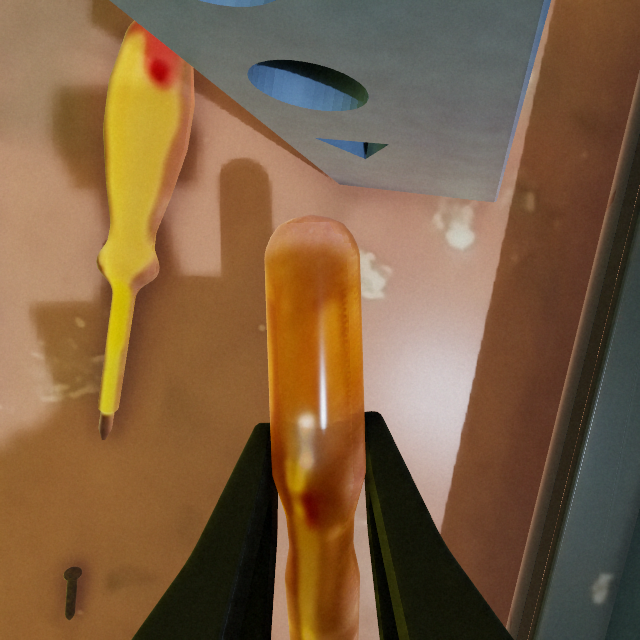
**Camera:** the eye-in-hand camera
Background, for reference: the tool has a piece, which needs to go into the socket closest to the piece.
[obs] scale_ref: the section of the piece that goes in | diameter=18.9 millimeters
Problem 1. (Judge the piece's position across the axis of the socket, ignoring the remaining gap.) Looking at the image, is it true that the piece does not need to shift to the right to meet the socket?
Yes
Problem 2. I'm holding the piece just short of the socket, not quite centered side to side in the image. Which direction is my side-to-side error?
Rightward.
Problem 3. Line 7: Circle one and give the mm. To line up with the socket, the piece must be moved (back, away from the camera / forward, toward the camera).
Forward, toward the camera, 2.6 mm
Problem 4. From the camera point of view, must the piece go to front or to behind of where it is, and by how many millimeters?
To front, 2.6 mm
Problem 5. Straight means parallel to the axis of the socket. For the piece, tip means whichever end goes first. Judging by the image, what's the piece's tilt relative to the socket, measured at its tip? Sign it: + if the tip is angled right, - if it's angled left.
-11°
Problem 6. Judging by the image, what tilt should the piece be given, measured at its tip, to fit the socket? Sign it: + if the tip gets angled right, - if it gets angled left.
11°
